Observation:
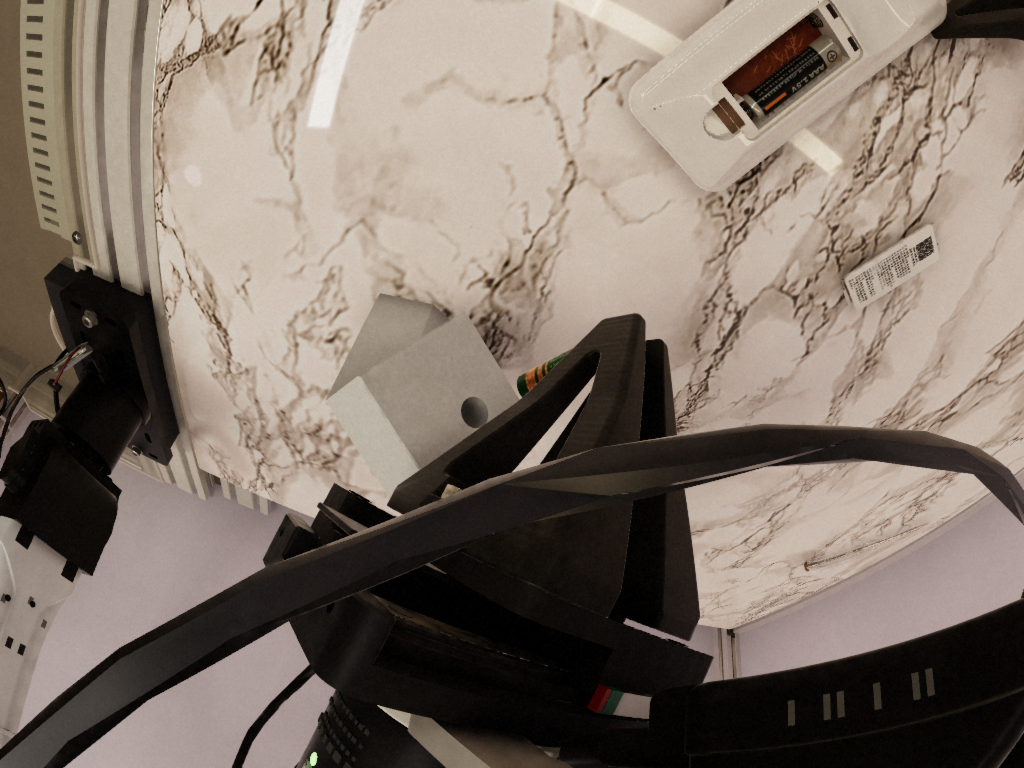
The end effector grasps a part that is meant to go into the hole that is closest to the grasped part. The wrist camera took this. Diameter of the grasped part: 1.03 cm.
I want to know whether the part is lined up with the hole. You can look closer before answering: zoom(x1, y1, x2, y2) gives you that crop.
zoom(420, 330, 560, 470)
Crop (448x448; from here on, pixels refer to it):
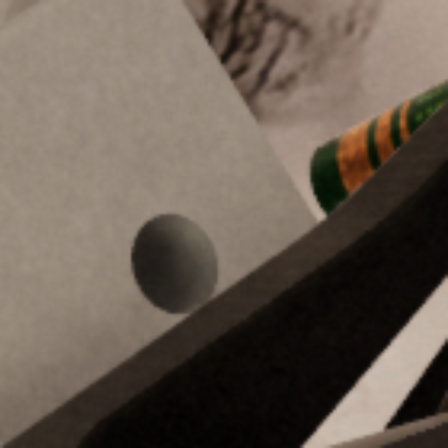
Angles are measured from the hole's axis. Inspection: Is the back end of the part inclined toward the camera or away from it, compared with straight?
The back end is inclined 11° away from the camera.
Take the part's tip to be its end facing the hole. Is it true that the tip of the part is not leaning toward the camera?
No
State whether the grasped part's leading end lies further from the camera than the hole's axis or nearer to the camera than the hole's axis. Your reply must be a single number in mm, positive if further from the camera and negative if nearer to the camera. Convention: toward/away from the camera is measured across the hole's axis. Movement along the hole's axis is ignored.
2.0
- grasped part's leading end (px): (336, 191)
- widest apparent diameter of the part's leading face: 98 px
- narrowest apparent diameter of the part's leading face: 61 px
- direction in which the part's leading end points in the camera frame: [-0.69, 0.35, 0.63]
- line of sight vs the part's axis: 52°
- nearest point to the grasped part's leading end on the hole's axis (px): (328, 212)
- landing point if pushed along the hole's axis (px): (184, 245)
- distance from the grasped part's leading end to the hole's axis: 2.7 mm
